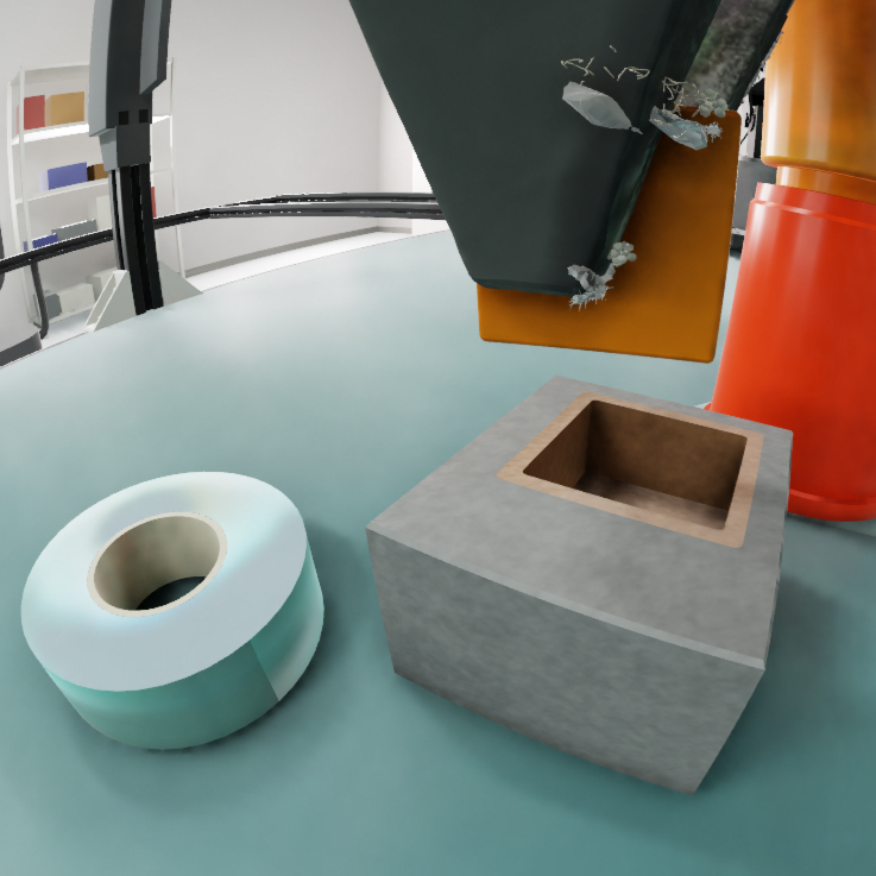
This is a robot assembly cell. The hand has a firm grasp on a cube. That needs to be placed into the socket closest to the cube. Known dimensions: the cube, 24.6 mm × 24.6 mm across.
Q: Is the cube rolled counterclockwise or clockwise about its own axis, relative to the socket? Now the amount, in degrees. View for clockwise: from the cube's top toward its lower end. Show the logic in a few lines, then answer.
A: Across its lower end, its midline runs from (509, 303) to (708, 322)
Matched to the socket, that would run from (517, 296) to (706, 330)
So it's rolled about 13° counterclockwise
So: counterclockwise, 13 degrees
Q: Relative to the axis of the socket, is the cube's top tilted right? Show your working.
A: Lower end at (607, 311)
10 mm back along its center line: (610, 231)
If it were straight, that would be at (614, 230)
The difference has a component of 2.8 px left
At about 8.65 px/mm, that's 2.8 / 8.65 = 0.3 mm
Its top leans asin(0.3 / 10) = 2° that way, so its lower end points right
So: no
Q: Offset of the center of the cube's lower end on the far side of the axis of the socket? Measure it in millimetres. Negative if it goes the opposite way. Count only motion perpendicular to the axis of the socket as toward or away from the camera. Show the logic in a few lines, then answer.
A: Lower end at (607, 311), socket at (647, 453)
Gap along the axis ≈ 21.9 mm
Pushed straight in, it lands at (591, 466)
Its miss has a component of 20.4 px towards the camera
Scale that way ≈ 3.54 px/mm
Offset = 20.4 / 3.54 = 5.8 mm
So: -5.8
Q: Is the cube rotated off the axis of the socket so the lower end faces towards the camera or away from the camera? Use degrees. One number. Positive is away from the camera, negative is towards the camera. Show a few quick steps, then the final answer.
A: If it were straight, the cube would be seen about 75° from end-on
It's seen about 69° from end-on
Its top leans 75 - 69 = 6° towards the camera, so its lower end points away from the camera
So: +6
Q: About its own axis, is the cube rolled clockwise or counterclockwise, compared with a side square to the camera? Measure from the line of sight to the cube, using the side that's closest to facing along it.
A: clockwise
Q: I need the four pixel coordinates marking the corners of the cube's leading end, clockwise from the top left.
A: (532, 275), (703, 290), (714, 367), (477, 343)
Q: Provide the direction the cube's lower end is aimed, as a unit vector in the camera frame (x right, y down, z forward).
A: [0.00, 0.85, 0.53]
